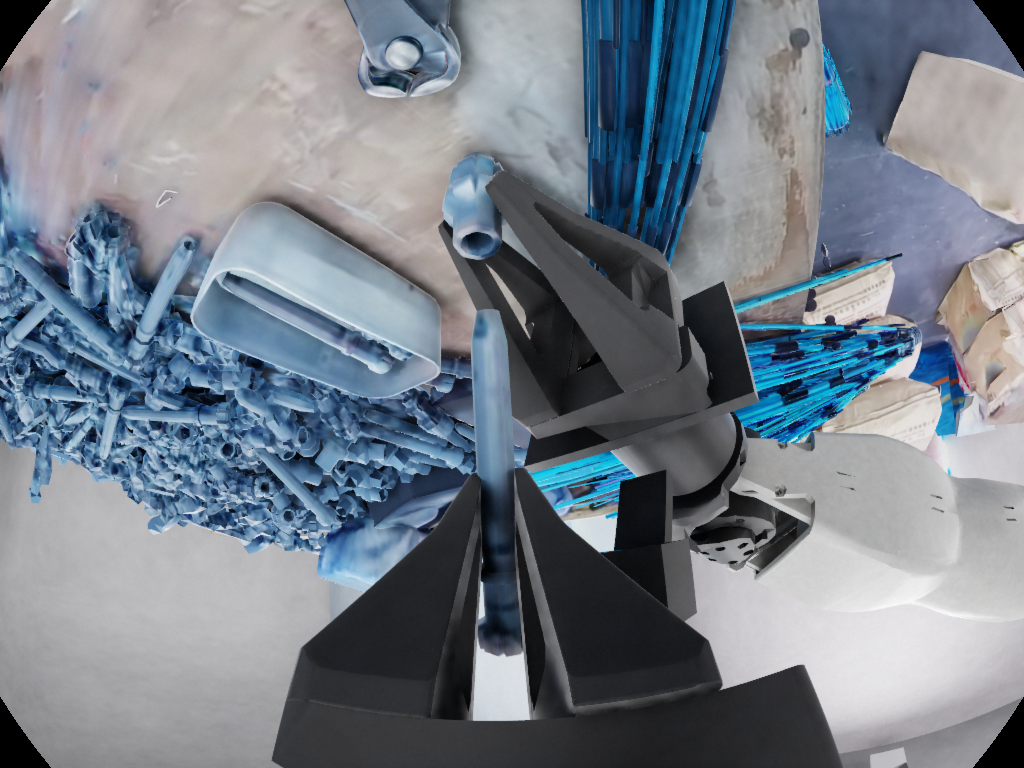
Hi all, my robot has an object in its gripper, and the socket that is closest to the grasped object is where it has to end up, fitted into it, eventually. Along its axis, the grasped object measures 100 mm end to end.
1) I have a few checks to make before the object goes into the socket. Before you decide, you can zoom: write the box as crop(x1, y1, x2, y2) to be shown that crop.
crop(360, 120, 650, 410)
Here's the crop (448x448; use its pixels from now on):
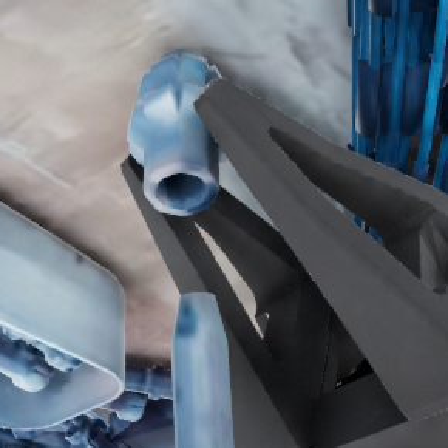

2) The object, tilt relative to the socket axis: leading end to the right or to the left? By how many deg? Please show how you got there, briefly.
Leading end at [196, 296]
20 mm back along its center line: [202, 403]
If it were straight, that would be at [200, 393]
The difference has a component of 1.4 px to the right
At about 5.69 px/mm, that's 1.4 / 5.69 = 0.2 mm
Its back end leans asin(0.2 / 20) = 1° that way, so its leading end points to the left
=> left, 1 degree

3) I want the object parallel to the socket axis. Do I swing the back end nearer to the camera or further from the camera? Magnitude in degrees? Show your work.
If it were straight, the object would be seen about 55° from end-on
It's seen about 75° from end-on
Its back end leans 75 - 55 = 20° further from the camera, so its leading end points nearer to the camera
=> nearer, 20 degrees

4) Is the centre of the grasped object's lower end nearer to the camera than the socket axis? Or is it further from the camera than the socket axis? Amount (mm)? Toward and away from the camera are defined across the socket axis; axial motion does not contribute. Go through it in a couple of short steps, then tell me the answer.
Leading end at [196, 296], socket at [181, 191]
Gap along the axis ≈ 21.7 mm
Pushed straight in, it lands at [193, 211]
Its miss has a component of 20.1 px further from the camera
Scale that way ≈ 3.37 px/mm
Offset = 20.1 / 3.37 = 6.0 mm
=> further, 6.0 mm
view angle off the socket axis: 45 degrees
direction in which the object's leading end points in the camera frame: [-0.06, -0.99, 0.09]
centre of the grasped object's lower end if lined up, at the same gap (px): [183, 278]
